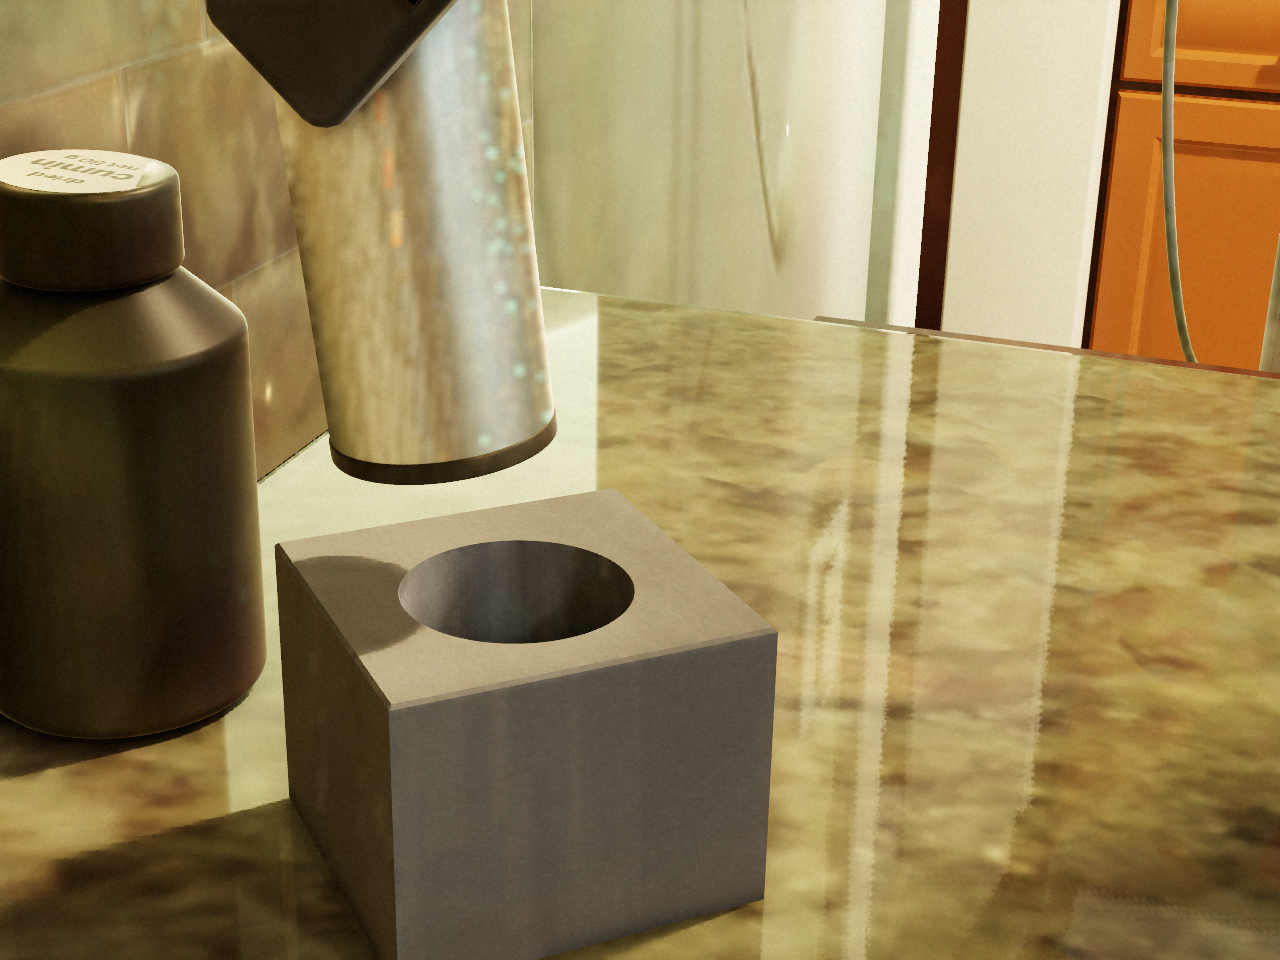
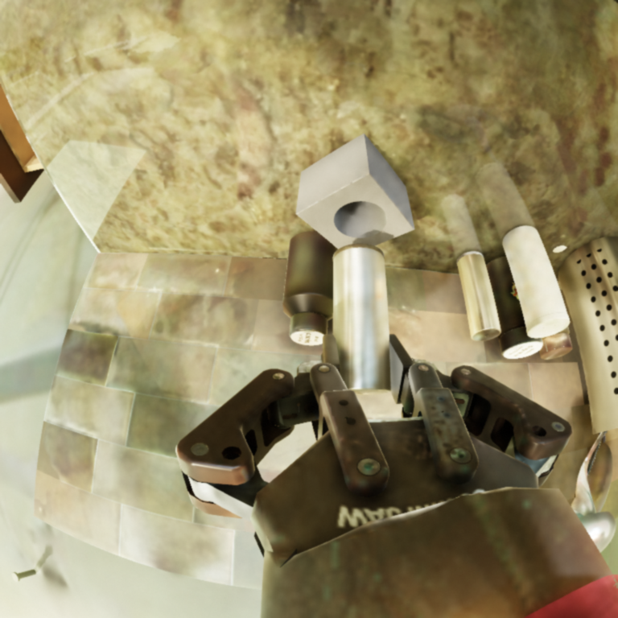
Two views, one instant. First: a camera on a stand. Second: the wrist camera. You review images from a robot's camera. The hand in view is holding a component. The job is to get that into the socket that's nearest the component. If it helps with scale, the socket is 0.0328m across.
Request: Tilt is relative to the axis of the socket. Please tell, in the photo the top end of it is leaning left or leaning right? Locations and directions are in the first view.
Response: left
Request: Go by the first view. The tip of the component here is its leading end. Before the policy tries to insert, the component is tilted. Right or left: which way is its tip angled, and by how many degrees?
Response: Right, 7 degrees
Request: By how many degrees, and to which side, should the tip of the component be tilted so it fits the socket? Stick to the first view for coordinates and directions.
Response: 7° to the left
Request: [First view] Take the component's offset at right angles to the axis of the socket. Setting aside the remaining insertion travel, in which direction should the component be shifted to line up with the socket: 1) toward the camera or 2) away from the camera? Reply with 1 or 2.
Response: 1
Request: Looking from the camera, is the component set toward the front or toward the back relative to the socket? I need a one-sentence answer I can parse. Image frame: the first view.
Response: It is set toward the back.
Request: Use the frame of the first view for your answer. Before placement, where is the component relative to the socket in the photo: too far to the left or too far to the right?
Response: It's too far to the left.
